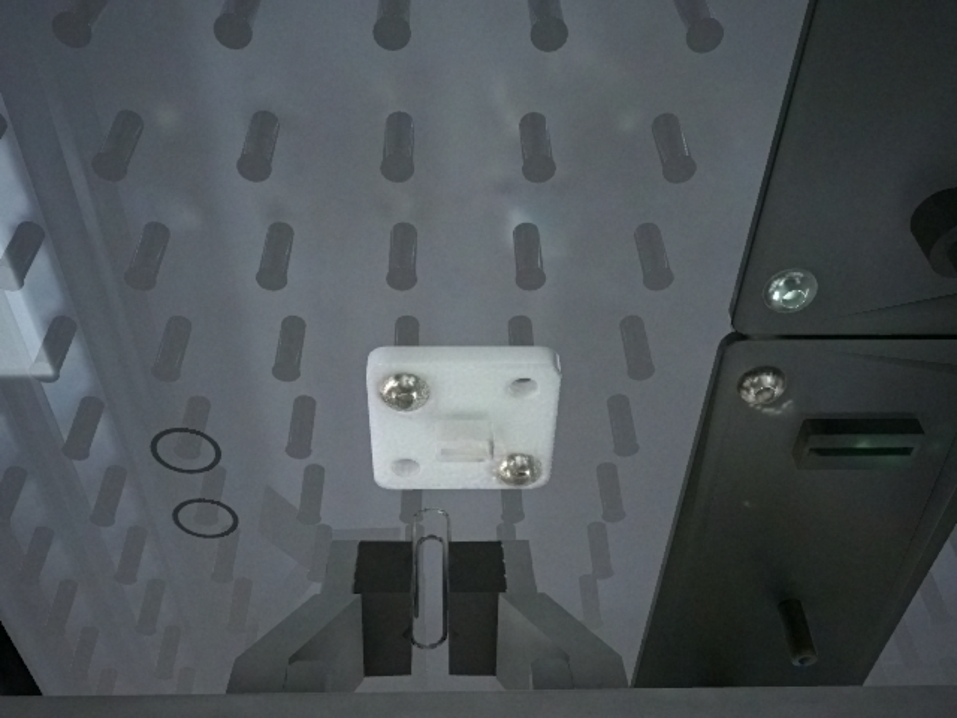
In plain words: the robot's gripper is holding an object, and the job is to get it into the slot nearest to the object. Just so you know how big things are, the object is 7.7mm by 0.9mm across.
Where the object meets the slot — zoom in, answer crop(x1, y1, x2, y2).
crop(300, 360, 580, 640)
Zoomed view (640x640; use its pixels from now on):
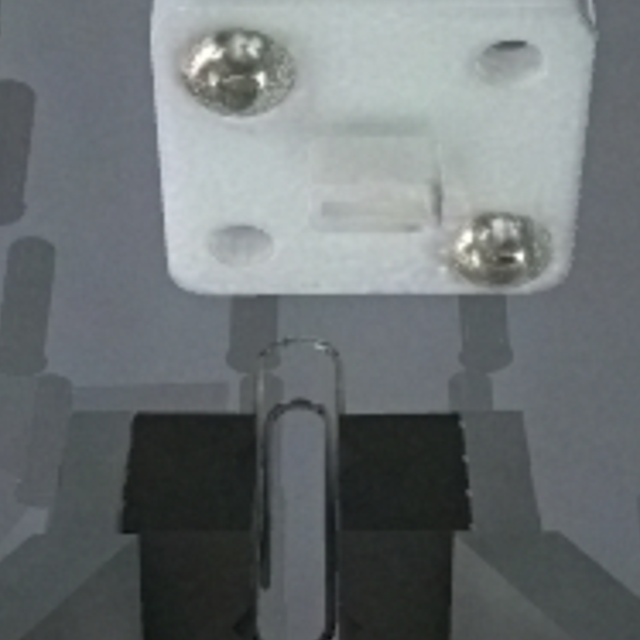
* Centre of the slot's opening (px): (375, 210)
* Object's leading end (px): (299, 337)
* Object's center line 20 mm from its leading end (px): (298, 511)
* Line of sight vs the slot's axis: 49.0°
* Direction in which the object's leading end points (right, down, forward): [-0.04, -0.56, 0.82]
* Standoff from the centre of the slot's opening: 16.3 mm
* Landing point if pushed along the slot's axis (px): (300, 194)
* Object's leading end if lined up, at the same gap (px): (378, 351)
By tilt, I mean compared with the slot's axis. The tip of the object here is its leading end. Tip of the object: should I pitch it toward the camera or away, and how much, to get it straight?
Toward, 9.2°
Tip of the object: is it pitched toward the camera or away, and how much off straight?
Away, 9.2°
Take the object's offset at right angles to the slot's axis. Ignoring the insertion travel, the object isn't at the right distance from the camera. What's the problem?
It's too close to the camera.
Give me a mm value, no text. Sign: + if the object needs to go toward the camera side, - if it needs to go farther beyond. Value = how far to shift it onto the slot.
-2.2
